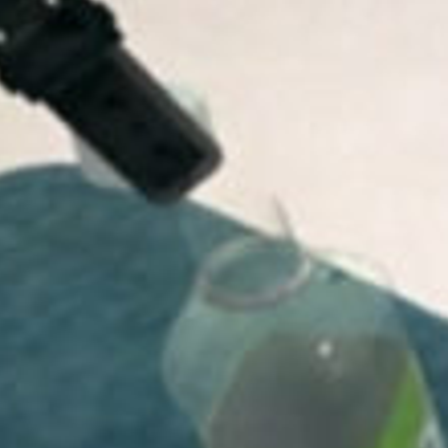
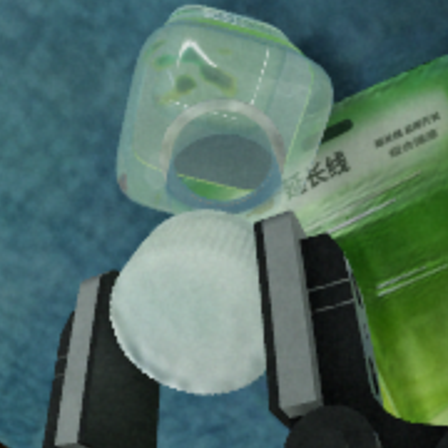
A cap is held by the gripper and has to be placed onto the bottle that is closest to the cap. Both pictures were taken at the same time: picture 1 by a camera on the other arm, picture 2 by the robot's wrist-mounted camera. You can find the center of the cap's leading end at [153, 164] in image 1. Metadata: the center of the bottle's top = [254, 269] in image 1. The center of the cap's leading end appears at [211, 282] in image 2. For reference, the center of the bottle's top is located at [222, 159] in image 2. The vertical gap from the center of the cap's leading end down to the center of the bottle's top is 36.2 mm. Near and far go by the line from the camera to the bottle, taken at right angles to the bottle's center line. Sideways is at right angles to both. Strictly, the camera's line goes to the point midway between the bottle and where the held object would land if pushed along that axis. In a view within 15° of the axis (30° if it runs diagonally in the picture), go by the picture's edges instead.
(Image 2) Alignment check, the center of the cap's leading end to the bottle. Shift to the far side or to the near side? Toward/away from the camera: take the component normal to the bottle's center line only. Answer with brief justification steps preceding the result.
Image 2: leading end at [211, 282], bottle at [222, 159]
Image 1: leading end at [153, 164], bottle at [254, 269]
Let g be the gap along the axis, d the offset away from image 2's camera, and s the offset to the right in image 2
s ≈ -3.0 mm
In image 2 it looks 24.9 mm out along the axis: 0.35 g + 0.94 d + 0.03 s = 24.9
In image 1 it looks 33.0 mm out along the axis: 0.81 g + 0.14 d - 0.57 s = 33.0
Solving: g = 36.4 mm, d = 13.0 mm
So: Near side

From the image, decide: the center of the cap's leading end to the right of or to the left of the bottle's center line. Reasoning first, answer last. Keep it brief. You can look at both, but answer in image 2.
Leading end at [211, 282], bottle at [222, 159]
Gap along the axis ≈ 36.2 mm
Pushed straight on, it lands at [212, 206]
Its miss has a component of 11.6 px left
Scale that way ≈ 3.87 px/mm
Offset = 11.6 / 3.87 = 3.0 mm
So: Left

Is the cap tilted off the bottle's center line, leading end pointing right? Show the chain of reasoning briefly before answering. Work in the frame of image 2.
Leading end at [211, 282]
10 mm back along its center line: [200, 307]
If it were straight, that would be at [210, 312]
The difference has a component of 10.0 px left
At about 5.28 px/mm, that's 10.0 / 5.28 = 1.9 mm
Its rear end leans asin(1.9 / 10) = 11° that way, so its leading end points right
So: Yes

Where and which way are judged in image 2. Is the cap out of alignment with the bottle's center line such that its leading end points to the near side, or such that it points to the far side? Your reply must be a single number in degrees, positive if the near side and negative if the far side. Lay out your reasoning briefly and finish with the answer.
Leading end at [211, 282]
10 mm back along its center line: [200, 307]
If it were straight, that would be at [210, 312]
The difference has a component of 4.2 px to the near side
At about 4.24 px/mm, that's 4.2 / 4.24 = 1.0 mm
Its rear end leans asin(1.0 / 10) = 6° that way, so its leading end points to the far side
So: -6
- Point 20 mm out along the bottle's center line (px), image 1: [229, 212]
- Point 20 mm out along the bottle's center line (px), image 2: [224, 191]
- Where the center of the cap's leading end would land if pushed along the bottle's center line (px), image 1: [205, 270]
